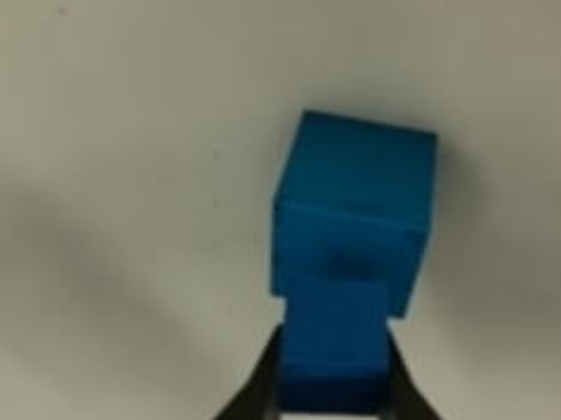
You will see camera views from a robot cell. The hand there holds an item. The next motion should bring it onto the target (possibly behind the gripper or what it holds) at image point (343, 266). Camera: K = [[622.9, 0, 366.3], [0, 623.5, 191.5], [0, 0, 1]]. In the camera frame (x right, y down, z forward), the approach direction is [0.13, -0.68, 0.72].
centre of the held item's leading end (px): [334, 307]
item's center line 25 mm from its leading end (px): [331, 380]
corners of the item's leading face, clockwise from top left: [287, 275], [386, 280], [375, 335], [286, 331]
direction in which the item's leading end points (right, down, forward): [-0.01, -0.69, 0.72]
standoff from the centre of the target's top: 18 mm
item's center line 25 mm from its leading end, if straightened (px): [319, 379]
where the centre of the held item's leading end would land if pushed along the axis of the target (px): [343, 263]
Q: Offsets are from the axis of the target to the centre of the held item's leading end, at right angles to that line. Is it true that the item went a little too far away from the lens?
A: No
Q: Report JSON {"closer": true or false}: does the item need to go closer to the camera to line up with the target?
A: {"closer": false}
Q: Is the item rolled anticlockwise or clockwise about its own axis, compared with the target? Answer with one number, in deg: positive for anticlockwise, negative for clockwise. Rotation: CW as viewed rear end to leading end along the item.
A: 2
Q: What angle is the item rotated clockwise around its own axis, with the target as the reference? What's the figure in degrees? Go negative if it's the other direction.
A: -2
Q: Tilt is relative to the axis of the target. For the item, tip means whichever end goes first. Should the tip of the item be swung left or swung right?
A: It should be swung right.
